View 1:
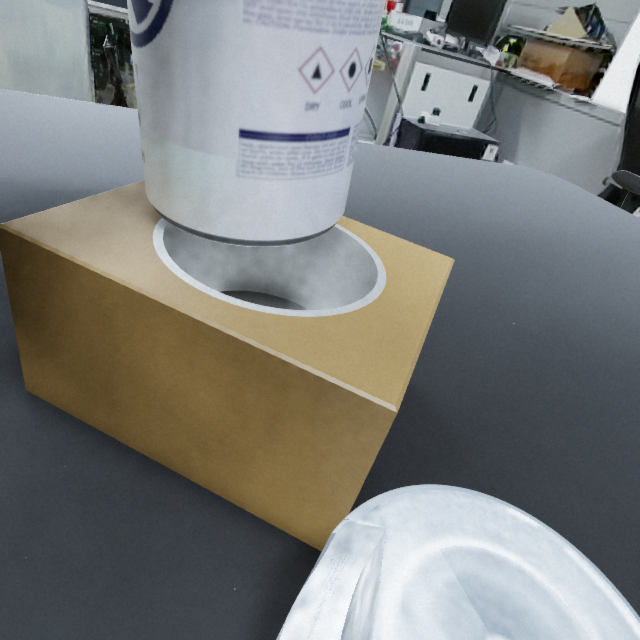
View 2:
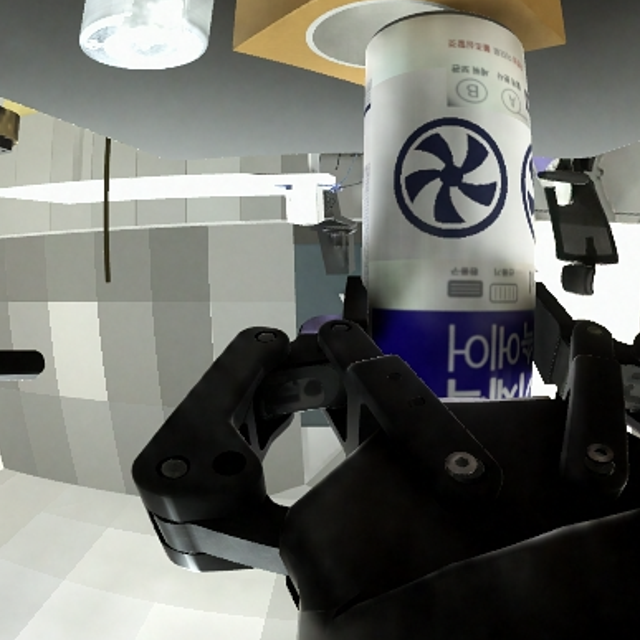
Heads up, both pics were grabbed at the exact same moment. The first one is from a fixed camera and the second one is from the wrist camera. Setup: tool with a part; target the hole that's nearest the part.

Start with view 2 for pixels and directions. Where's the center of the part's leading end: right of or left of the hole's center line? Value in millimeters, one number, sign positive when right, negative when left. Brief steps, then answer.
Leading end at (444, 50), hole at (393, 39)
Gap along the axis ≈ 5.9 mm
Pushed straight in, it lands at (443, 37)
Its miss has a component of 51.0 px right
Scale that way ≈ 2.57 px/mm
Offset = 51.0 / 2.57 = 19.8 mm
=> +19.8

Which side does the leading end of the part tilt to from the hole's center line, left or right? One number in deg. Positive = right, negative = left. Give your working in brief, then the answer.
Leading end at (444, 50)
50 mm back along its center line: (448, 172)
If it were straight, that would be at (449, 175)
The difference has a component of 1.8 px left
At about 2.75 px/mm, that's 1.8 / 2.75 = 0.7 mm
Its tail end leans asin(0.7 / 50) = 1° that way, so its leading end points right
=> +1

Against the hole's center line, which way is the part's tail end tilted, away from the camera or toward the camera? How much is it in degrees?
toward, 6 degrees

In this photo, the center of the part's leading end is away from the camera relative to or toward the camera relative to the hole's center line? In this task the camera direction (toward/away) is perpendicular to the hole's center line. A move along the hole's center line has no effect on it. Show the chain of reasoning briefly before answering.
View 2: leading end at (444, 50), hole at (393, 39)
View 1: leading end at (248, 200), hole at (275, 247)
Let g be the gap along the axis, d the offset away from view 2's camera, and s the offset to the right in view 2
s ≈ 19.8 mm
In view 2 it looks 4.3 mm out along the axis: 0.91 g + 0.42 d - 0.02 s = 4.3
In view 1 it looks -11.1 mm across the axis (right is positive): 0.86 d - 0.5 s = -11.1
Solving: g = 5.8 mm, d = -1.4 mm
=> toward

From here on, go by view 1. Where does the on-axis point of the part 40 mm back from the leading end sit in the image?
(256, 55)

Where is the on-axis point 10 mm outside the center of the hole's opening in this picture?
(281, 216)

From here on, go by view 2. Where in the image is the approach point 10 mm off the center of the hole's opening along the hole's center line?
(393, 62)

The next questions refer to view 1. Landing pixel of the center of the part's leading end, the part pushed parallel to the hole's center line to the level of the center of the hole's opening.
(246, 217)
